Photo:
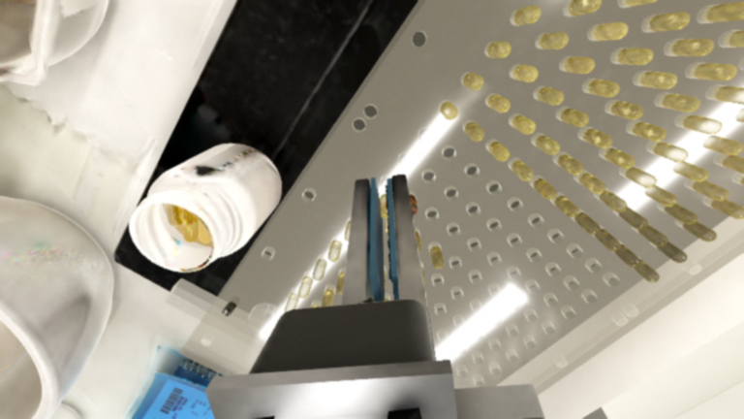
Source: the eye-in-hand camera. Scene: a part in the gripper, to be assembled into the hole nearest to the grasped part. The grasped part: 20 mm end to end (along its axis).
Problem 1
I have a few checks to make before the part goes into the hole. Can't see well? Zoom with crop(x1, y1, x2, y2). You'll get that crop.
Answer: crop(330, 150, 430, 250)
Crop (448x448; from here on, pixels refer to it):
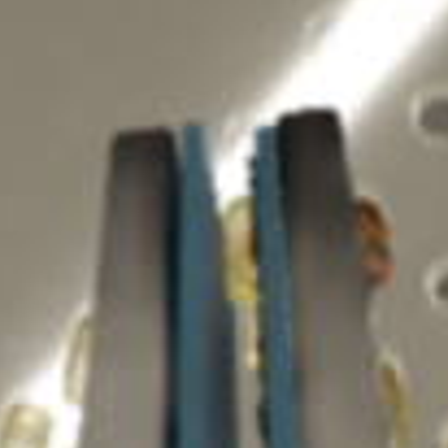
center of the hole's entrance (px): (252, 148)
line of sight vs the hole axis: 20.6°
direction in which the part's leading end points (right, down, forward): [0.05, -0.40, 0.92]
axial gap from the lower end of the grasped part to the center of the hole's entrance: 13 mm
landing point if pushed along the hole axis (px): (250, 168)

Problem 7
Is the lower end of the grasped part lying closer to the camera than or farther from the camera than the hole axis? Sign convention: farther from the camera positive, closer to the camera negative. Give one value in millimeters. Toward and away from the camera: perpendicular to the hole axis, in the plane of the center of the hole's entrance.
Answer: 2

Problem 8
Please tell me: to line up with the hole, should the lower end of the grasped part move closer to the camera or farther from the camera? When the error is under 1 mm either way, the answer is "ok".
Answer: closer
